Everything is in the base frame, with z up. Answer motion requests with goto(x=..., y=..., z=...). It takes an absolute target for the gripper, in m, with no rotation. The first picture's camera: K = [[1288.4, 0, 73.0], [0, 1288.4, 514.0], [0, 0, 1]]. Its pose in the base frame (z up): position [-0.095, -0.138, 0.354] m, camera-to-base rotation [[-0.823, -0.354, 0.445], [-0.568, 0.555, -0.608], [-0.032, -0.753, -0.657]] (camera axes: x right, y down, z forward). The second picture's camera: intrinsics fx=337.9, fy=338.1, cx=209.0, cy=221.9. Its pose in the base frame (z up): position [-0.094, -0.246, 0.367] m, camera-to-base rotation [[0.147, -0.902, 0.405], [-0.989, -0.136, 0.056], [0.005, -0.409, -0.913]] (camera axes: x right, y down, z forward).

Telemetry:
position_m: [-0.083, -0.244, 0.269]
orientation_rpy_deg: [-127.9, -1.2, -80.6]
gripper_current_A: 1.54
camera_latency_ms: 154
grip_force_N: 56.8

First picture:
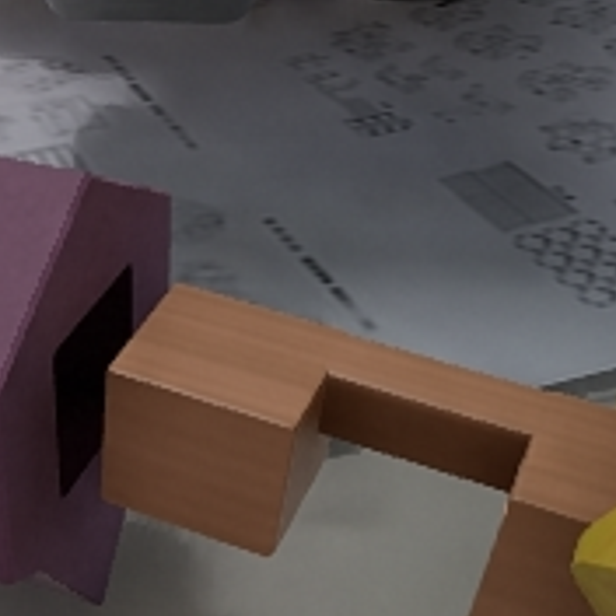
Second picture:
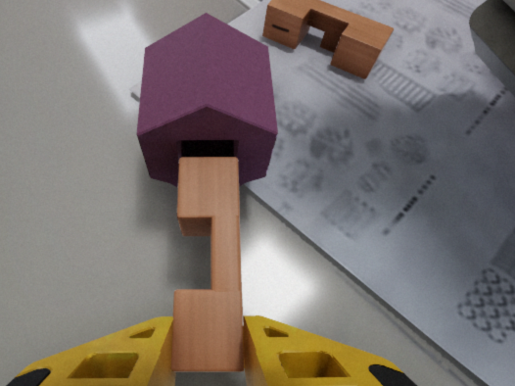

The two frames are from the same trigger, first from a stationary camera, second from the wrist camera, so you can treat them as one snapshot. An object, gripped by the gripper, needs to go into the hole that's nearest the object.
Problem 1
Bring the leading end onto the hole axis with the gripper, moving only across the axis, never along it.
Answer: goto(x=-0.083, y=-0.244, z=0.269)
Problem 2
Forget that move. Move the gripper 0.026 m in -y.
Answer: goto(x=-0.083, y=-0.270, z=0.269)
